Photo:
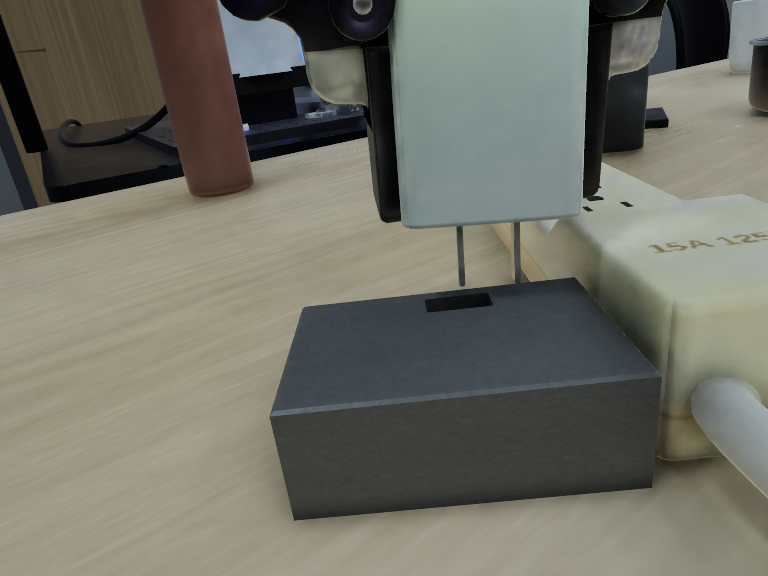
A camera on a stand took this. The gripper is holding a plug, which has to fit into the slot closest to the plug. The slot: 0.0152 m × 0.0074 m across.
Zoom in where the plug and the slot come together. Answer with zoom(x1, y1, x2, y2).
zoom(300, 60, 630, 390)
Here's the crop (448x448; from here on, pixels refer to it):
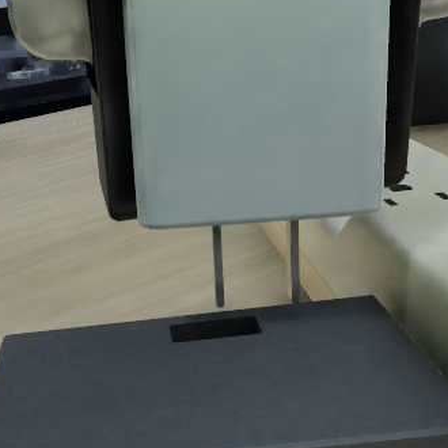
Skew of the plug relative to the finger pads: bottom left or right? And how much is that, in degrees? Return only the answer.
Left, 1 degree
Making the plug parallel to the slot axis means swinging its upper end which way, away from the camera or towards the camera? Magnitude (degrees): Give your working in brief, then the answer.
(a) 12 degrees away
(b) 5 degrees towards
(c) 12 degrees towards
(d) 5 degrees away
If it were straight, the plug would be seen about 67° from end-on
It's seen about 72° from end-on
Its upper end leans 72 - 67 = 5° away from the camera, so its bottom points towards the camera
Answer: b
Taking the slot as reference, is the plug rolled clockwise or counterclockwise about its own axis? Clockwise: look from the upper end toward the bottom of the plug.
Clockwise
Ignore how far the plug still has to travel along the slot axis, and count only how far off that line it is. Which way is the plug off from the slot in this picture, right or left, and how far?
Right, 7.4 mm
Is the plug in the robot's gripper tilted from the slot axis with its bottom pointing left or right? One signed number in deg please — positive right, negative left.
0
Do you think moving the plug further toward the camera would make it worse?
No
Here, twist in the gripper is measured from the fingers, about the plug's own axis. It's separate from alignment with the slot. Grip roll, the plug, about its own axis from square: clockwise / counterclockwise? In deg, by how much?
Clockwise, 12 degrees
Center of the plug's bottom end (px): [256, 300]
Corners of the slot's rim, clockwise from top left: [169, 325], [255, 315], [263, 333], [172, 343]
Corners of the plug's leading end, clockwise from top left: [215, 298], [295, 293], [300, 303], [216, 308]
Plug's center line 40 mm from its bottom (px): [246, 58]
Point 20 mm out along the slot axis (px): [206, 216]
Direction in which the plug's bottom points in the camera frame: [0.10, 0.95, 0.30]
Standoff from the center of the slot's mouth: 3.0 mm
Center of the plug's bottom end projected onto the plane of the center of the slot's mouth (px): [257, 316]
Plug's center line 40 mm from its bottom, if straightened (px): [245, 59]
